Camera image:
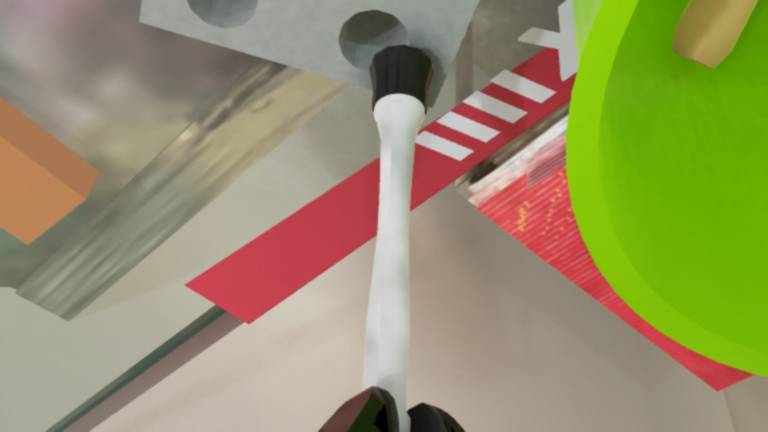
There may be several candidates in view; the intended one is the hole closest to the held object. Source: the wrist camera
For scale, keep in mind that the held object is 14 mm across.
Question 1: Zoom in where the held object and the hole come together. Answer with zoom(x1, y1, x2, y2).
zoom(240, 0, 580, 340)
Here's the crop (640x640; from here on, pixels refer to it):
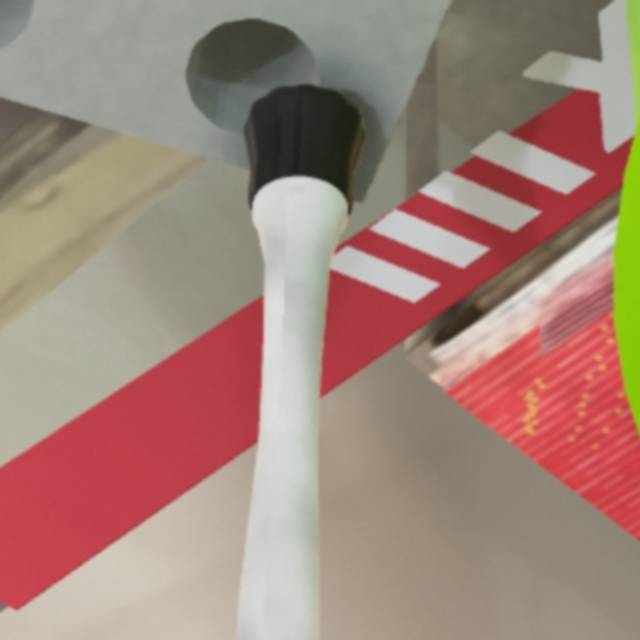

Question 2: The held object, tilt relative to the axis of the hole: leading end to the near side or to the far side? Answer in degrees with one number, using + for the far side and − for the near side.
-14

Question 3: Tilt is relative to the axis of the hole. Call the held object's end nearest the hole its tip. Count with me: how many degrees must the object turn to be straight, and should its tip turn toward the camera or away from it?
14 degrees, away from the camera.

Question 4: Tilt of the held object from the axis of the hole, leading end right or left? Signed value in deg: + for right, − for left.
-1

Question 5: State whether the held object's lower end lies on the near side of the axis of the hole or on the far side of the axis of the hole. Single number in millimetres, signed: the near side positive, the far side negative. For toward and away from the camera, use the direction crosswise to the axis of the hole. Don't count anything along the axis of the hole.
-3.4

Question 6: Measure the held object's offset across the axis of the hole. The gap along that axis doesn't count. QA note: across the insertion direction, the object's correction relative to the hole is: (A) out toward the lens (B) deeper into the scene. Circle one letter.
A

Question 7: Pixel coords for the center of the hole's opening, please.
(252, 79)

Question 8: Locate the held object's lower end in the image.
(304, 123)

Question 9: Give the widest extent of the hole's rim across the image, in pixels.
135 px

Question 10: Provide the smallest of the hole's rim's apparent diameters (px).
116 px

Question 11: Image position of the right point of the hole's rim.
(319, 85)

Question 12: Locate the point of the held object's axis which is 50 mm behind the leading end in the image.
(285, 494)

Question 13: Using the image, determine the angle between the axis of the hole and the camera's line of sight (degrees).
31°

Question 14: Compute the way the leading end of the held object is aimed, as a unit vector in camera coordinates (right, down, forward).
[0.05, -0.84, 0.55]

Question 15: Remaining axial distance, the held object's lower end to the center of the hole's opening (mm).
3.0 mm

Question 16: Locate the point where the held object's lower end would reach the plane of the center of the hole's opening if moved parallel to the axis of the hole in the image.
(305, 109)
